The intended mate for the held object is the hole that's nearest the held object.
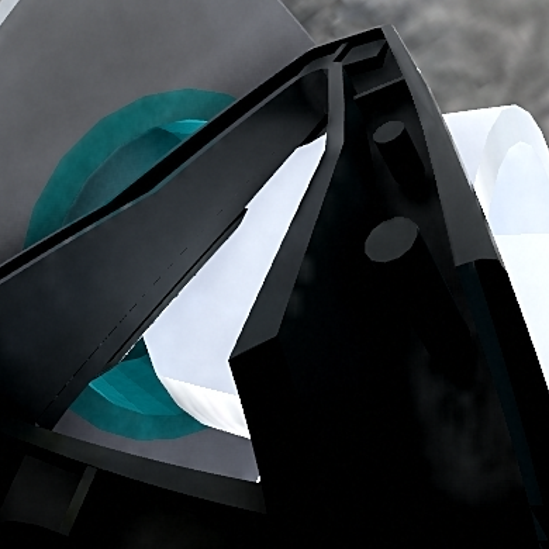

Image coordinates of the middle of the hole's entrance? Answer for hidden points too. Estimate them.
[195, 274]
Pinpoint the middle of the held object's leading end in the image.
[257, 291]
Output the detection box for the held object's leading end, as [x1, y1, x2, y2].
[138, 148, 339, 431]
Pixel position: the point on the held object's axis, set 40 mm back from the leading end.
[516, 301]
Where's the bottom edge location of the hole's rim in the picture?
[145, 414]
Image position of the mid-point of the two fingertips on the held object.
[412, 185]
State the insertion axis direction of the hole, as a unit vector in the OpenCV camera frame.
[-0.74, -0.17, 0.65]
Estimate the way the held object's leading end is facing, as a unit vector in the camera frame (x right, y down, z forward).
[-0.81, 0.03, 0.59]
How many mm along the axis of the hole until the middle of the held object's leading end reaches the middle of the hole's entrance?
5.2 mm
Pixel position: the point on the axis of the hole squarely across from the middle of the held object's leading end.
[215, 282]
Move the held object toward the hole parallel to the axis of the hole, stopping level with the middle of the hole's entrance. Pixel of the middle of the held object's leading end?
[236, 283]
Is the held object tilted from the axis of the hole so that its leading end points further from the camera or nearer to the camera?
nearer
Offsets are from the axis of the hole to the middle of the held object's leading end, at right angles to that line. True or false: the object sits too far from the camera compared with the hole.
True
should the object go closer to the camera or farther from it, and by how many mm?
closer to the camera, 8.3 mm
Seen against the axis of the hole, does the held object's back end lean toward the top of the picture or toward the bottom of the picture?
up
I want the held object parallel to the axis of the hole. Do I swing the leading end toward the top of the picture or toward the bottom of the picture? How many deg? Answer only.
up, 12°
